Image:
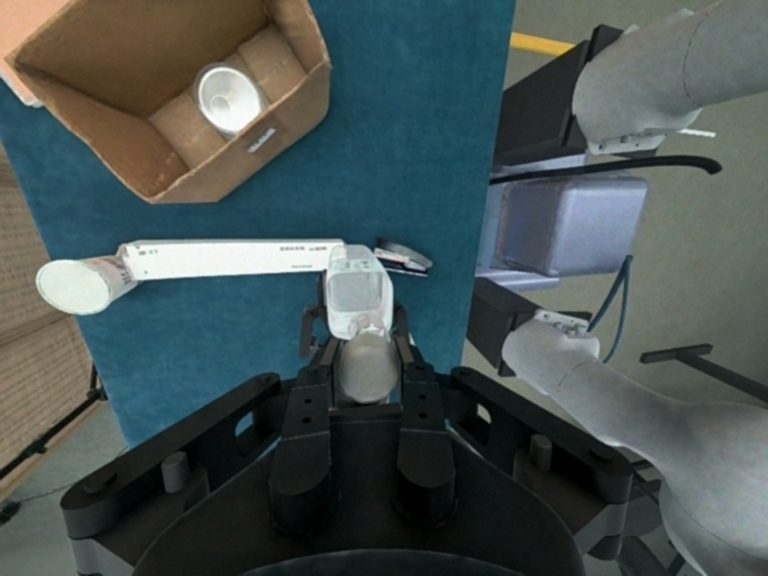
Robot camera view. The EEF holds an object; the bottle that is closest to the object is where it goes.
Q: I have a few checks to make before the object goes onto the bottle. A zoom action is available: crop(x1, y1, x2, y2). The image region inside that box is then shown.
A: crop(310, 320, 410, 420)
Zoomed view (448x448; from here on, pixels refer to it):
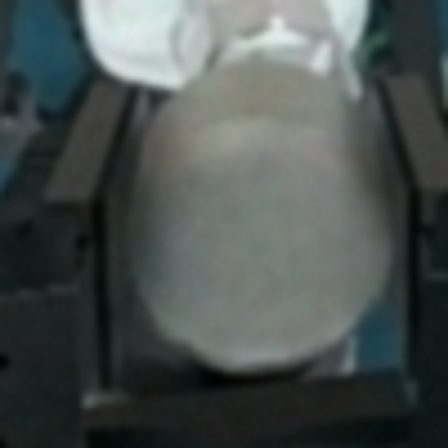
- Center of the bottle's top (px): (276, 98)
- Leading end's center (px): (260, 174)
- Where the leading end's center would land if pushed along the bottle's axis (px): (244, 99)
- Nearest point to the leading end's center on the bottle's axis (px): (294, 172)

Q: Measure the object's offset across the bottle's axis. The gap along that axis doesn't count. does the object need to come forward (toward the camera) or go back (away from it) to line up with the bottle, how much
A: back, 1.2 mm

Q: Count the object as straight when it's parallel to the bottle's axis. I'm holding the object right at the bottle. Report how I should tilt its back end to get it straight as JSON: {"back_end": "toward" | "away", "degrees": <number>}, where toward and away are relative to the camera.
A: {"back_end": "away", "degrees": 12}

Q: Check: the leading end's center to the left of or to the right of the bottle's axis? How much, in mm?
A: Left, 4.5 mm

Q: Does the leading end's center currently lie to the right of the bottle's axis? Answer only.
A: No
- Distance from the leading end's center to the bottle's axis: 4.7 mm
